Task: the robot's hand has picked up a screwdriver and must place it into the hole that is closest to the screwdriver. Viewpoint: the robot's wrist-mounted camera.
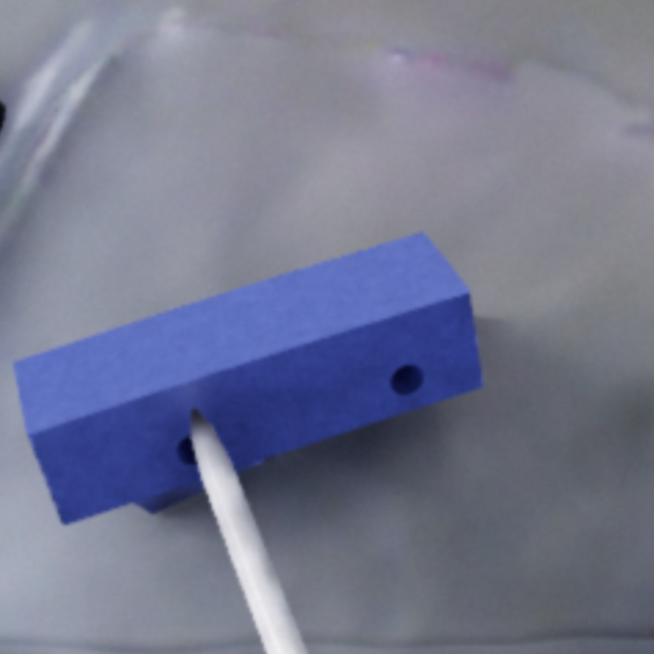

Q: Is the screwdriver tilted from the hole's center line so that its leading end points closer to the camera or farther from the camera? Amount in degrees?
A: 8.6° closer
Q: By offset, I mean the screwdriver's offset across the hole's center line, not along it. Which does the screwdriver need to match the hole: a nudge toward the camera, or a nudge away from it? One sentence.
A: It needs a nudge away from the camera.
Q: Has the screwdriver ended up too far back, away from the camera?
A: No
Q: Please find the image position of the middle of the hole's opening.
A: (194, 449)
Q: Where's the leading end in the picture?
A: (194, 411)
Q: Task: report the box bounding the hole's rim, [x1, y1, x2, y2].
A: [177, 434, 212, 464]
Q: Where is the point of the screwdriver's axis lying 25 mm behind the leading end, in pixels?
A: (230, 503)
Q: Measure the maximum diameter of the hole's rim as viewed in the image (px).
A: 36
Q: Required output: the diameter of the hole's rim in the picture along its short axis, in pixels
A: 29
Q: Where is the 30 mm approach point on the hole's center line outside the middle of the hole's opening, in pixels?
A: (230, 545)
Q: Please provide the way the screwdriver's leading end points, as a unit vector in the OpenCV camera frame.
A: [-0.33, -0.69, 0.65]
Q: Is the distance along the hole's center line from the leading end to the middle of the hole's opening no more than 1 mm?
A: yes
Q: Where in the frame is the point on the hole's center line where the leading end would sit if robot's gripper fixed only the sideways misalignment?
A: (195, 451)
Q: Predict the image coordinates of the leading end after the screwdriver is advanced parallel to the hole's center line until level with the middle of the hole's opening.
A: (193, 408)
